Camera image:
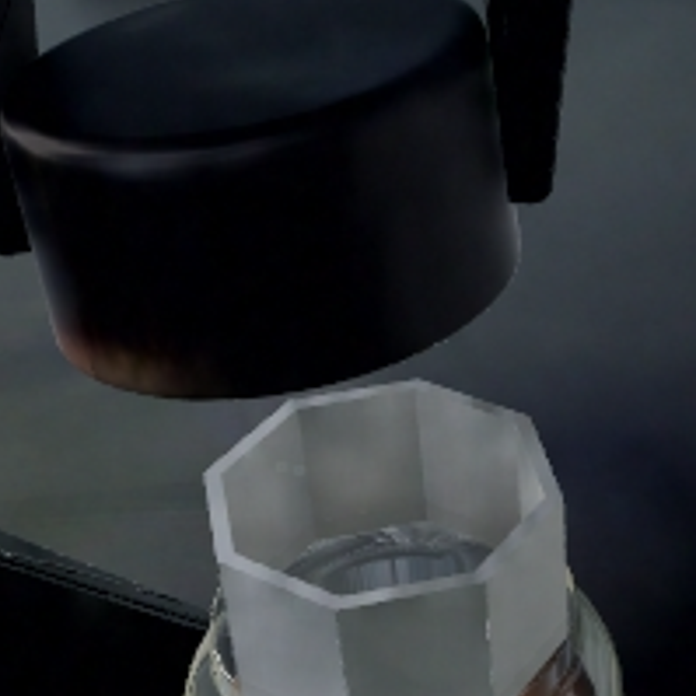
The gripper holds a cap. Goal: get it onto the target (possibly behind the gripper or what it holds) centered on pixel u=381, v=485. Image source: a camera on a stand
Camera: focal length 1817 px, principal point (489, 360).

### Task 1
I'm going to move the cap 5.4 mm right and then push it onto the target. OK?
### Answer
Not yet. Tilt the cap's top 4° right and 6° closer to the camera, pivoting on its lower end. Then make that move, and guide it straight on.
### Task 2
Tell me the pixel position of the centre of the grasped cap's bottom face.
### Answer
(289, 281)
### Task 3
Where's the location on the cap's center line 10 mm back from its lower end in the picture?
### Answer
(264, 164)
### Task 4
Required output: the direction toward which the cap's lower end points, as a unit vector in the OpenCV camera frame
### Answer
[0.14, 0.86, 0.48]
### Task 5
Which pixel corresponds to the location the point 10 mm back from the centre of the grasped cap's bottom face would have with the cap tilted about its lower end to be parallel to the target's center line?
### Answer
(274, 169)
